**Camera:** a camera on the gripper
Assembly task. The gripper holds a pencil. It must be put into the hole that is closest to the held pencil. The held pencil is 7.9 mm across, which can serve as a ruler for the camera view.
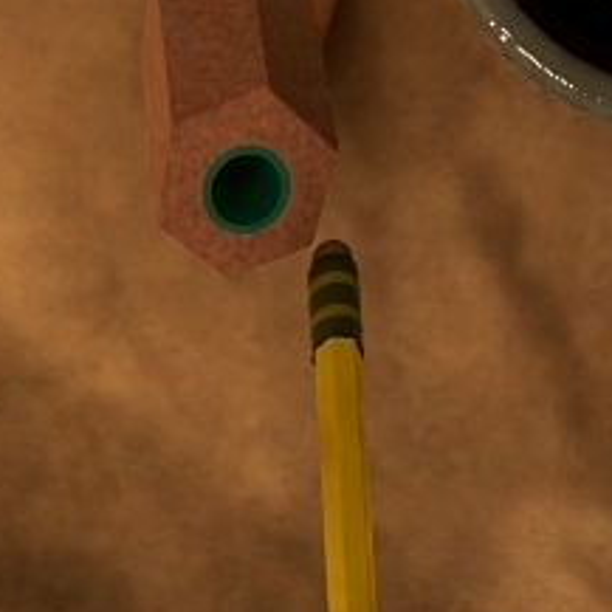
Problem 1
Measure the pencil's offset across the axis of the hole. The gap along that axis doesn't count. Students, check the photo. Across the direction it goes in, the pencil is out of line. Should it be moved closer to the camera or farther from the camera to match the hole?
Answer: Closer
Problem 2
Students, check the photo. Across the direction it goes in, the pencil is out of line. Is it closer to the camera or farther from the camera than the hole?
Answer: Farther
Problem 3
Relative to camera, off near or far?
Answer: Far
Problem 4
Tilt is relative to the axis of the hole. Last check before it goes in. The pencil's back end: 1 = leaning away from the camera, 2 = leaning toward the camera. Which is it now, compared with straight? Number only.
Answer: 1
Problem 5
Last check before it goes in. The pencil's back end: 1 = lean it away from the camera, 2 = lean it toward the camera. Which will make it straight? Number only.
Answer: 2
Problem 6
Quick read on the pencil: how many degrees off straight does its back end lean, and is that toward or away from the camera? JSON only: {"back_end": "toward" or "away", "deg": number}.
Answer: {"back_end": "away", "deg": 9}
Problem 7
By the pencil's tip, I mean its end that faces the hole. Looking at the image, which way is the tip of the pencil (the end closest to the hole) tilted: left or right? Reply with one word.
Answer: right
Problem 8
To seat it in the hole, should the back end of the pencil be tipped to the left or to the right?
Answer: right
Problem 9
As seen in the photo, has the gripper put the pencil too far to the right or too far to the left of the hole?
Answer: It has put it too far to the right.
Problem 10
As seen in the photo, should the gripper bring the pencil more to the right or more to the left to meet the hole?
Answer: It should bring it more to the left.
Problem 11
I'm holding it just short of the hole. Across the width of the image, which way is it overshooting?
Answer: To the right.
